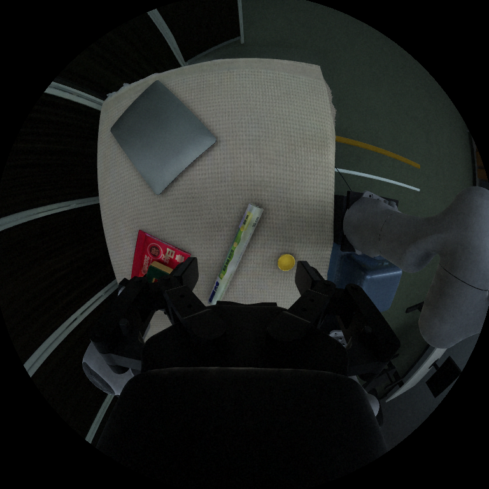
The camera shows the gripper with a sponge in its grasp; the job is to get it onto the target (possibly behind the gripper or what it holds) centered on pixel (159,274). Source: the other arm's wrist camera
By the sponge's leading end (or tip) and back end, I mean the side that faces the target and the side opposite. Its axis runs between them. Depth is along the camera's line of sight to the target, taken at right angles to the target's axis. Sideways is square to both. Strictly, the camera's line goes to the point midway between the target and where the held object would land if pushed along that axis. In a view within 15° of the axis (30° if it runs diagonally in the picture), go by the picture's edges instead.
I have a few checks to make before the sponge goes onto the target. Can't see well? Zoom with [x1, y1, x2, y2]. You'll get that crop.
[90, 210, 230, 350]
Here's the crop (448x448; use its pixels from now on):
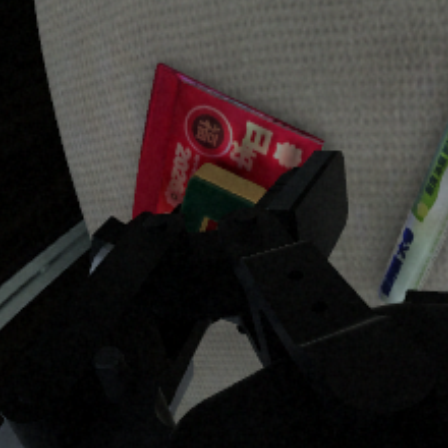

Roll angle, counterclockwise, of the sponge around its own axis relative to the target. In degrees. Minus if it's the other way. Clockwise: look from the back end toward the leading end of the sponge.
-4

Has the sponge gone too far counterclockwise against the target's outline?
No

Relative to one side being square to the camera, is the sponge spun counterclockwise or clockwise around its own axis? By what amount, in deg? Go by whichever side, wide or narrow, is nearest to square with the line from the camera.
Counterclockwise, 15 degrees

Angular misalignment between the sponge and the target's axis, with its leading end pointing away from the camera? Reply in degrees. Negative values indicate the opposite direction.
+4

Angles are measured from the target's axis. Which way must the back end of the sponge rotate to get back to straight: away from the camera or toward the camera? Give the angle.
Away from the camera, 4°

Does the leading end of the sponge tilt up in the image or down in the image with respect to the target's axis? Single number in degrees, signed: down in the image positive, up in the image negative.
-4

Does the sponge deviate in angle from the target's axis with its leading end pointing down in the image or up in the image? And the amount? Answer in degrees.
Up, 4 degrees

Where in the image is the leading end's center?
(222, 222)

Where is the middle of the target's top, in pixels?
(224, 206)

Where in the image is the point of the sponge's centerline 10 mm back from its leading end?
(218, 227)

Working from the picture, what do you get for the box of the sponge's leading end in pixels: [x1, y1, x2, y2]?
[180, 157, 270, 279]

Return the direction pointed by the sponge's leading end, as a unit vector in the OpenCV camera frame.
[-0.07, -0.32, 0.95]

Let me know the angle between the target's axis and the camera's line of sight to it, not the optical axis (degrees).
41 degrees

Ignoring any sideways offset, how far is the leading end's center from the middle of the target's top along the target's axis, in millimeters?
Hard to tell from this far: probably 0 to 42 mm. A closer look would help.

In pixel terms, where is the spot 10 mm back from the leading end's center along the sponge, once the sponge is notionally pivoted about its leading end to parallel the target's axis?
(217, 227)

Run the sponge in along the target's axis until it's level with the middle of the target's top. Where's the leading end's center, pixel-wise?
(227, 216)
